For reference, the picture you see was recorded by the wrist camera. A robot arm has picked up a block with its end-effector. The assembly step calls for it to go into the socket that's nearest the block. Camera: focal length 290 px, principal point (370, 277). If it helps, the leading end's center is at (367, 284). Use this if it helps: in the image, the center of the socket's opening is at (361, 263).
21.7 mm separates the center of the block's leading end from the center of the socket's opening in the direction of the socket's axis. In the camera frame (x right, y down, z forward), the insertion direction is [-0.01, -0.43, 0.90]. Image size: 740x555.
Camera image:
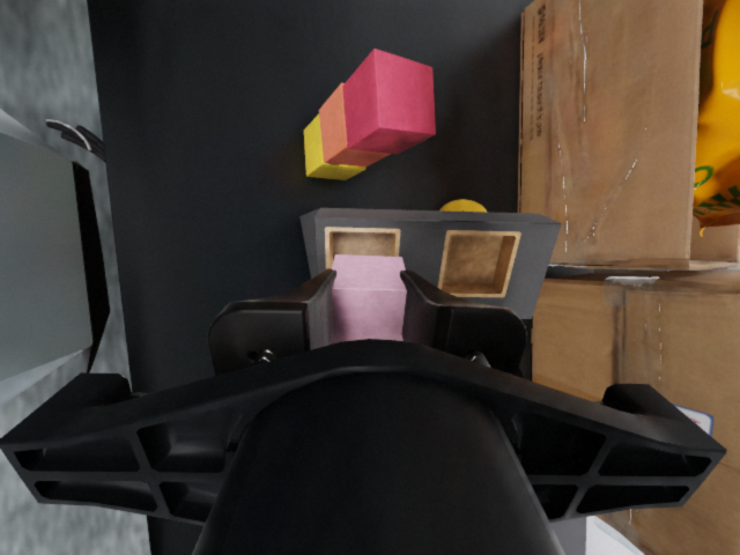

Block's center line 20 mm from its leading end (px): (367, 305)
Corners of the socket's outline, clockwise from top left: (328, 231), (396, 233), (392, 292), (330, 290)
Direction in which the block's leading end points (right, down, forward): [-0.01, -0.50, 0.87]
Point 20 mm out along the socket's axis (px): (361, 277)
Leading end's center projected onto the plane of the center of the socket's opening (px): (367, 268)
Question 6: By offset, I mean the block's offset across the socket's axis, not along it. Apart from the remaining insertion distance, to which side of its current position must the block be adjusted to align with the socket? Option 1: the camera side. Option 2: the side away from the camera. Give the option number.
1
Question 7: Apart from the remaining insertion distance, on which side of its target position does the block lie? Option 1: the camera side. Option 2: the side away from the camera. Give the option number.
2
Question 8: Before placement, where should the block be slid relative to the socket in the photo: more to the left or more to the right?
It should be slid more to the left.
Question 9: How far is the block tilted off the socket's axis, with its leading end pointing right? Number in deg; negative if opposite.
0
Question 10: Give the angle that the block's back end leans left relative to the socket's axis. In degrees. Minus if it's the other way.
0
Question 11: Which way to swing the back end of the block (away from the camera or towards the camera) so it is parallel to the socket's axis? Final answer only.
Towards
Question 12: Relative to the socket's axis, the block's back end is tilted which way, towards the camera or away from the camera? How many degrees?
4° away
